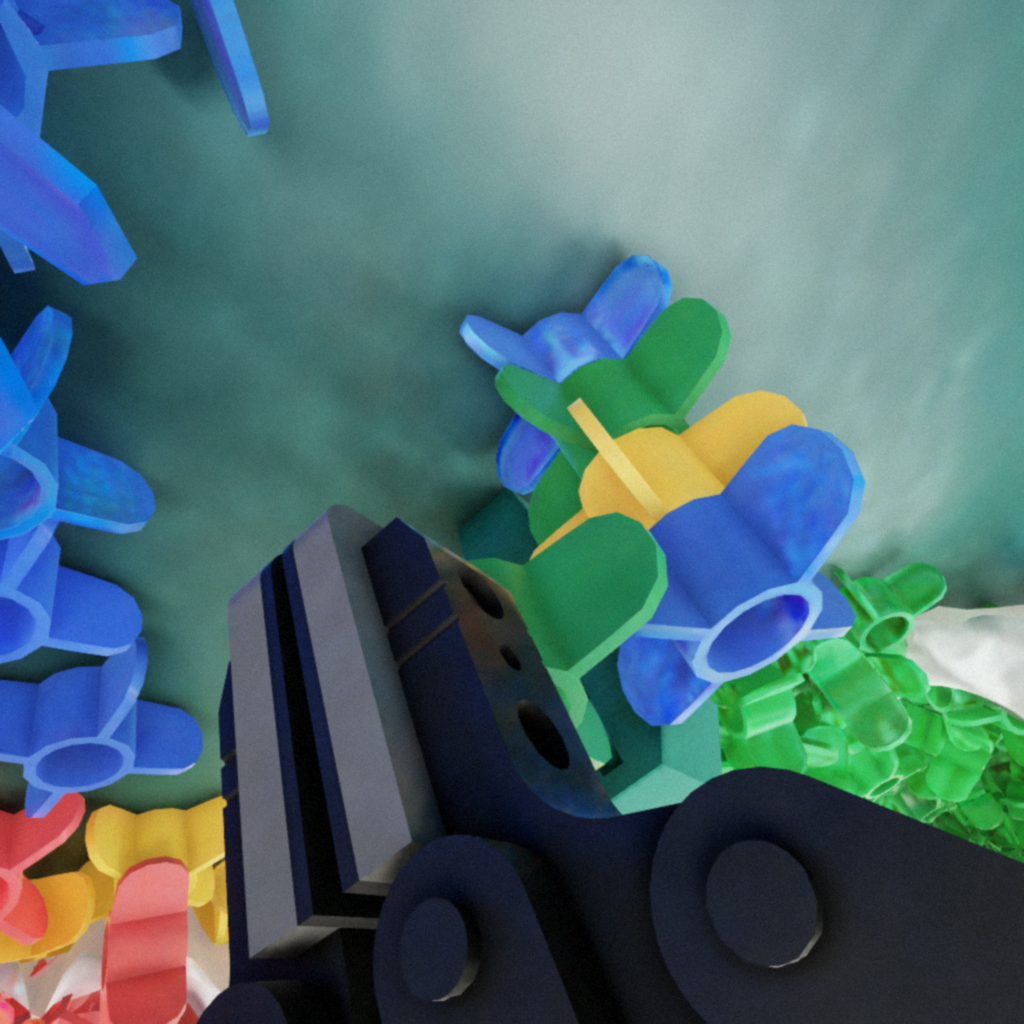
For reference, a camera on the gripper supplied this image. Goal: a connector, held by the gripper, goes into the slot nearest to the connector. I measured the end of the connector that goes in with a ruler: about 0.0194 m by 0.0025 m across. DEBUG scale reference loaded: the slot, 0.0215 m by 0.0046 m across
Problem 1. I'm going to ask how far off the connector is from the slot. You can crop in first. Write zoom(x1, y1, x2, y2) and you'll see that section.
zoom(460, 640, 820, 1000)
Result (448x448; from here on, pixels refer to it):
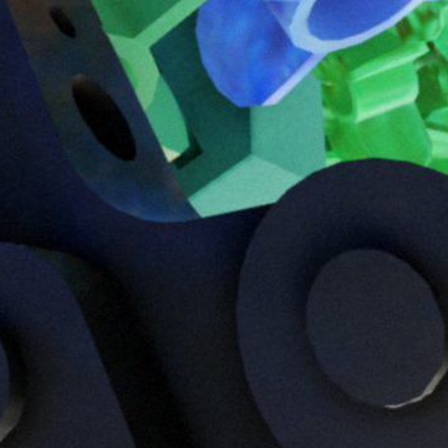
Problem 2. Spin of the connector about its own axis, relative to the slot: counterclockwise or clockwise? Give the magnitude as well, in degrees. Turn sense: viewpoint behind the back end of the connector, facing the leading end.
1° clockwise
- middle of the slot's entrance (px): (159, 99)
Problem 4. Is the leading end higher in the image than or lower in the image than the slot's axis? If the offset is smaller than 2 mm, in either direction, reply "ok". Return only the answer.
ok
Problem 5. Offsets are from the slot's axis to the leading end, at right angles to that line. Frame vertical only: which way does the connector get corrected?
Toward the top
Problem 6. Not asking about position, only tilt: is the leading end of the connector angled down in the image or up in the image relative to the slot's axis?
down
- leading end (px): (170, 112)
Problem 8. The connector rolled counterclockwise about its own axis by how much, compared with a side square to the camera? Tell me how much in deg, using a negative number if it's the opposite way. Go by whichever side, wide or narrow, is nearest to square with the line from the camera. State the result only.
-31
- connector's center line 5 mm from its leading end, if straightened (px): (151, 103)
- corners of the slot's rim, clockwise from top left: (120, 51), (142, 35), (203, 152), (178, 170)
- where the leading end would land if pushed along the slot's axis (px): (229, 140)
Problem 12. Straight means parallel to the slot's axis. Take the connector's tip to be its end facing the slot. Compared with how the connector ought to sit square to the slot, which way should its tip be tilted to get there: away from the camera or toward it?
Away from the camera
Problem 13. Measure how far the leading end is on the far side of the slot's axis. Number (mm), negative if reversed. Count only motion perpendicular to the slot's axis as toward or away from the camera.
-13.3
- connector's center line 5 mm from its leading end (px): (149, 99)
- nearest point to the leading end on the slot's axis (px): (97, 69)
